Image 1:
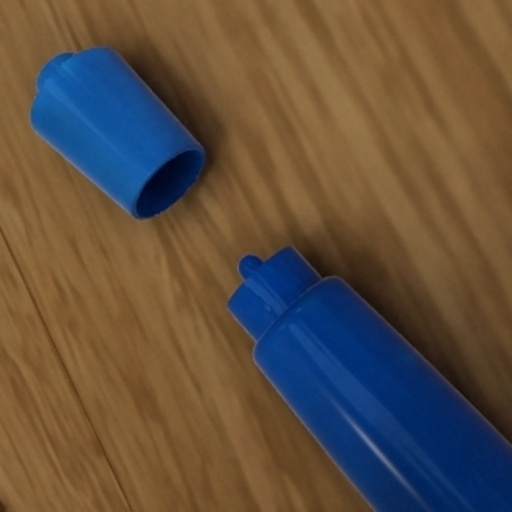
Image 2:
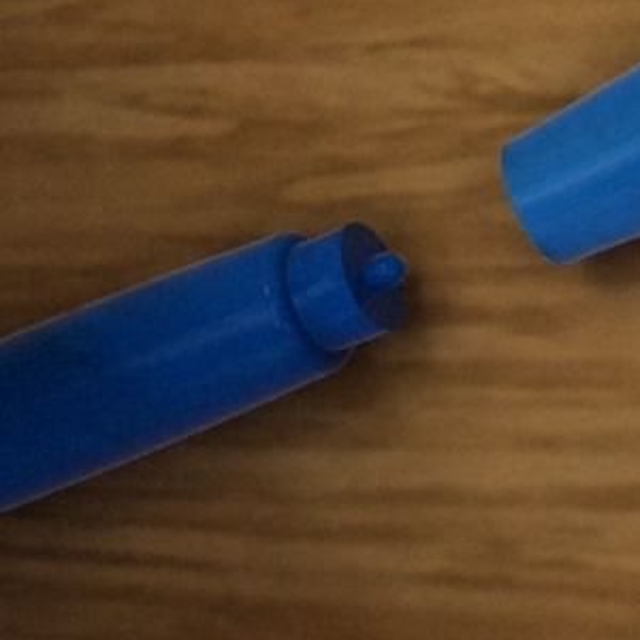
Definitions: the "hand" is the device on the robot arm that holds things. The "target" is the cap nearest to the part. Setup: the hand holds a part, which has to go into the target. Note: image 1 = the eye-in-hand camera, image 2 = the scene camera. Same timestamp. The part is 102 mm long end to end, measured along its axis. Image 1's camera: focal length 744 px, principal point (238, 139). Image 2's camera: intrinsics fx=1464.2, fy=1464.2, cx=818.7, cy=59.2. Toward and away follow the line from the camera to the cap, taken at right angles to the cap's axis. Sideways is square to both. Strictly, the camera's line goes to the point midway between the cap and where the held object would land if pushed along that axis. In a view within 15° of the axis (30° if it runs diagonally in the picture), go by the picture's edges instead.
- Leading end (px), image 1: (242, 257)
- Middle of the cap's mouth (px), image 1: (170, 183)
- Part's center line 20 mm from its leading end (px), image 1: (344, 370)
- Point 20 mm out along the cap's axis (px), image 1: (266, 278)
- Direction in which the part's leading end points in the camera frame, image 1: [-0.66, -0.67, 0.33]
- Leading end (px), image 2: (403, 263)
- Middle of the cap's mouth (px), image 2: (533, 204)
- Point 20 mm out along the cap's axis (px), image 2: (368, 283)
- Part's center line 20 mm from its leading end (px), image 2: (239, 329)
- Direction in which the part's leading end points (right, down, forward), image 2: [0.92, -0.37, -0.11]
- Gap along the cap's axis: 1.55 cm
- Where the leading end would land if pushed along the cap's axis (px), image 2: (532, 202)
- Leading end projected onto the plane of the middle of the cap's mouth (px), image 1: (168, 185)
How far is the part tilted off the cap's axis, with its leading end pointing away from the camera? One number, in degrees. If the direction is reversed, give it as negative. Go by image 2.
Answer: -1.9
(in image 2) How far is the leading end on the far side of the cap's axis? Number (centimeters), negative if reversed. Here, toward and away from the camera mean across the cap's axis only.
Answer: -0.01
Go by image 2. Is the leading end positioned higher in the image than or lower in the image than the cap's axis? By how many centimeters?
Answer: 0.03 cm higher
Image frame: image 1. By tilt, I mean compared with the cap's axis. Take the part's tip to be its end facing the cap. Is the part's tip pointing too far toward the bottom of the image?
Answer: No
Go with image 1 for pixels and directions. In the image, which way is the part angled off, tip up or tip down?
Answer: Tip up
